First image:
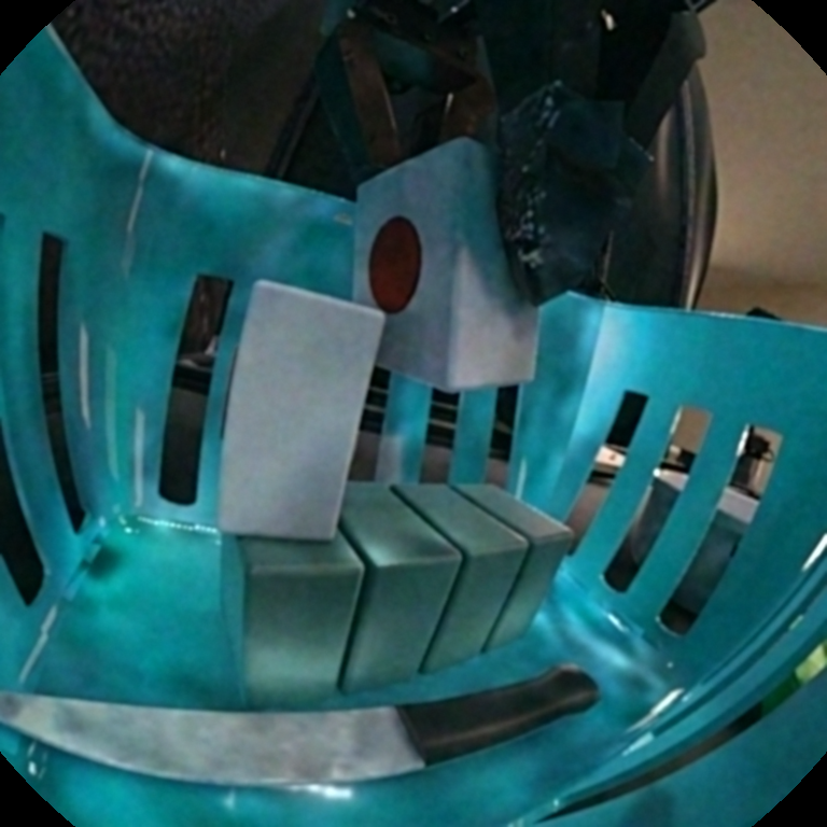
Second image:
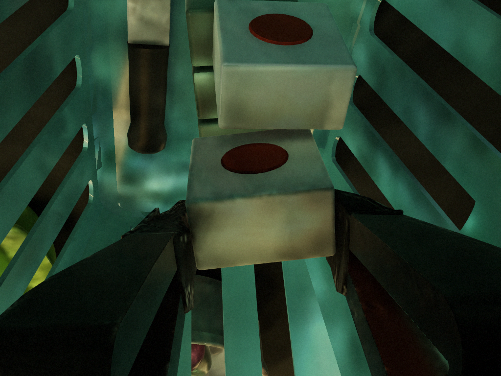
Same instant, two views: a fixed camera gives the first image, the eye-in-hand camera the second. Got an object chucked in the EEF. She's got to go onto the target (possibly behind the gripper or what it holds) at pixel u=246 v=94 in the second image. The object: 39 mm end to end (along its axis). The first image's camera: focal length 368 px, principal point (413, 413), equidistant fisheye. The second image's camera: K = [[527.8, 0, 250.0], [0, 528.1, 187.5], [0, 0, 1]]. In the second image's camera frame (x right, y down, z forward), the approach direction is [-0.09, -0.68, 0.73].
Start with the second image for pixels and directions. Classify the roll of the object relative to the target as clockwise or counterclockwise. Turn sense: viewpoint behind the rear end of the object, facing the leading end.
counterclockwise
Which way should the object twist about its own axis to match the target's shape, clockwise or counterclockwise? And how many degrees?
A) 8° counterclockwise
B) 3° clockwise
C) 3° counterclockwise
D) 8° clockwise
B
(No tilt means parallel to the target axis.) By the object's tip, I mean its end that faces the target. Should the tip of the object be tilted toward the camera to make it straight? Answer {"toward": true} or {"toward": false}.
{"toward": true}
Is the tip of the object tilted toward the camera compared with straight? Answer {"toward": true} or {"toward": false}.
{"toward": false}
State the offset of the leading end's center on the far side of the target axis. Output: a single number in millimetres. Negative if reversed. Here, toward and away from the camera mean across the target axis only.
3.1
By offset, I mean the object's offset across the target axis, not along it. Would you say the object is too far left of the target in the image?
Yes
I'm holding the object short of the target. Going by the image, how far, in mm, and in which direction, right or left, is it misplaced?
1.1 mm, left
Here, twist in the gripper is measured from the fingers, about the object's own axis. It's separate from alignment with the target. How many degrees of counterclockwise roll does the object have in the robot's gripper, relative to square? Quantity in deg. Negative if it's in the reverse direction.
2
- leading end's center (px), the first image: (433, 368)
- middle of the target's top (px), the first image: (380, 513)
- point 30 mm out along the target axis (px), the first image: (415, 376)
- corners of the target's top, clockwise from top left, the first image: (312, 477), (382, 481), (466, 554), (376, 565)
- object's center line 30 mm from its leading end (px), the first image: (441, 217)
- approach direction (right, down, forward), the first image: [-0.25, 0.96, 0.15]
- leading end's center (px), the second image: (253, 161)
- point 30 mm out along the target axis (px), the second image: (255, 148)
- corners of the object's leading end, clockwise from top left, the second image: (191, 137), (309, 124), (311, 184), (200, 196)
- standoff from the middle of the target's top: 32.4 mm
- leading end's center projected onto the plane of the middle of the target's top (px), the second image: (244, 102)
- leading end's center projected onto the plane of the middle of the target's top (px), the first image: (394, 515)
